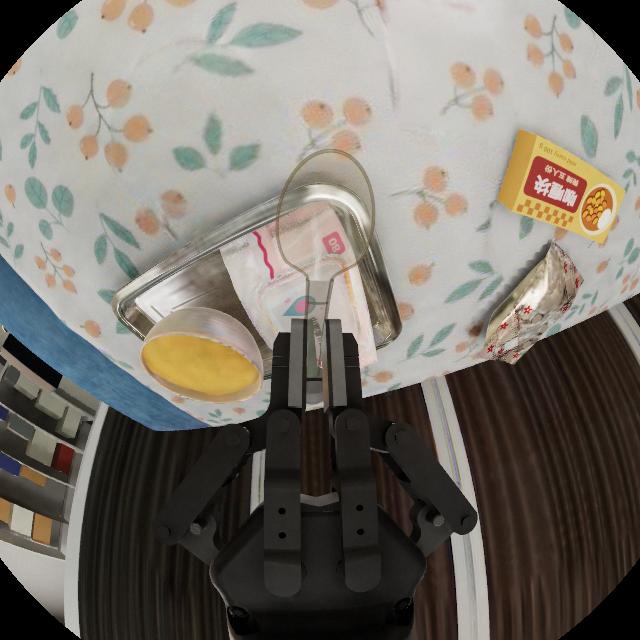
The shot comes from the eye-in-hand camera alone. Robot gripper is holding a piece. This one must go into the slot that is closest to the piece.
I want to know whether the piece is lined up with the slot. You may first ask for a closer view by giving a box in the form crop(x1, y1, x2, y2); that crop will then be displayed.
crop(250, 310, 350, 410)
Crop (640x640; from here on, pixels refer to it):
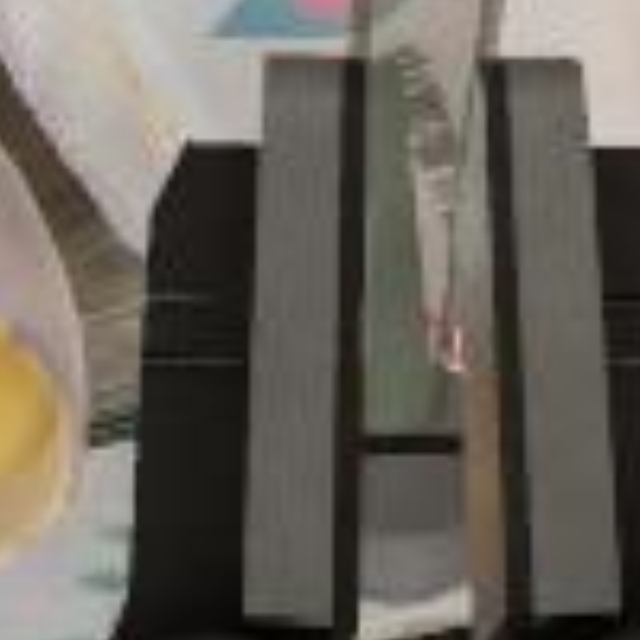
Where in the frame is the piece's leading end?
[383, 430]
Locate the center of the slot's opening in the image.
[404, 444]
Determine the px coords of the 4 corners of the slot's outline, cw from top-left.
[345, 433], [462, 432], [464, 454], [345, 455]
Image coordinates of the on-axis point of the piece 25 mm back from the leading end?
[395, 311]
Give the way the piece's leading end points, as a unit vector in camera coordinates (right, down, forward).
[-0.07, 0.58, 0.81]
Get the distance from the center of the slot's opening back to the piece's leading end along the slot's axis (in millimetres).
1.6
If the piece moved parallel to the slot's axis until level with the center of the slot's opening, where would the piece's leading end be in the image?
[383, 439]
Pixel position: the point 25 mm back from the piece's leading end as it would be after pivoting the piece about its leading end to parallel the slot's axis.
[398, 278]
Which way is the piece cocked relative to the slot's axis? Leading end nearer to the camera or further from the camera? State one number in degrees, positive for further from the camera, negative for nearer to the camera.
7
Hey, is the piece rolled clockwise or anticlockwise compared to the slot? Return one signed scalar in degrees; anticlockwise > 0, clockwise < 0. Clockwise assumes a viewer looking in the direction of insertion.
-1
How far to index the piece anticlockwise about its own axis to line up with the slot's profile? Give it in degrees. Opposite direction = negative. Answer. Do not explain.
1
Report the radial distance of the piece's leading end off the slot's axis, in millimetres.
2.1
